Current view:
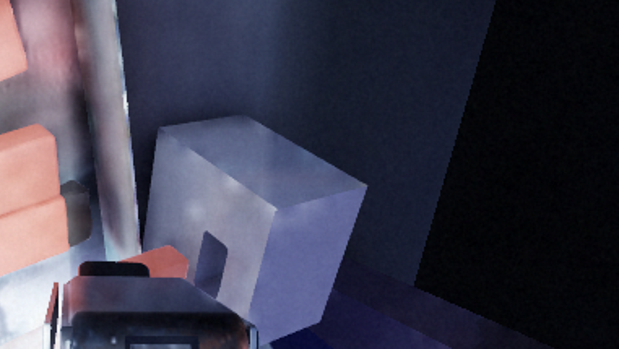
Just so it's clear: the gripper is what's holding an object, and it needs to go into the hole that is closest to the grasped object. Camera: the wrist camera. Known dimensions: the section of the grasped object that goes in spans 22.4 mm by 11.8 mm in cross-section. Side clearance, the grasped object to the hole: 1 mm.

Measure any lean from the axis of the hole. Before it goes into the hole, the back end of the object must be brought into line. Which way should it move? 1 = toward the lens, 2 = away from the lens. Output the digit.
2
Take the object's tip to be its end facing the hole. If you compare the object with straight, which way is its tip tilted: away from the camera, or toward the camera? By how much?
Away from the camera, 2.8 degrees
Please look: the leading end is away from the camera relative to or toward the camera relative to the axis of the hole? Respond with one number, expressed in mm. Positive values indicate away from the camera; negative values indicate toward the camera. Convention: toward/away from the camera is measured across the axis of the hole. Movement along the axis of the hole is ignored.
4
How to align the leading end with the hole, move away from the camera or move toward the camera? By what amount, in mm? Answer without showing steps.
Toward, 4 mm
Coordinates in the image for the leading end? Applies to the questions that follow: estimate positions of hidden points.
[176, 277]
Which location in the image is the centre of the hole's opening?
[210, 267]
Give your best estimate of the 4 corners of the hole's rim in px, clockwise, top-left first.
[204, 228], [228, 248], [216, 305], [193, 284]
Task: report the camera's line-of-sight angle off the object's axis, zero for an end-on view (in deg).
54.5 degrees
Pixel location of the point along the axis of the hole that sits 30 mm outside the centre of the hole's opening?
[138, 288]
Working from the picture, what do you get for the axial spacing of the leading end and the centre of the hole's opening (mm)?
12 mm
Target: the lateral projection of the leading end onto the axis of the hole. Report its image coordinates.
[181, 275]
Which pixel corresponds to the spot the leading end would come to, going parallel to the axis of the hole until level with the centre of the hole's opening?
[204, 268]
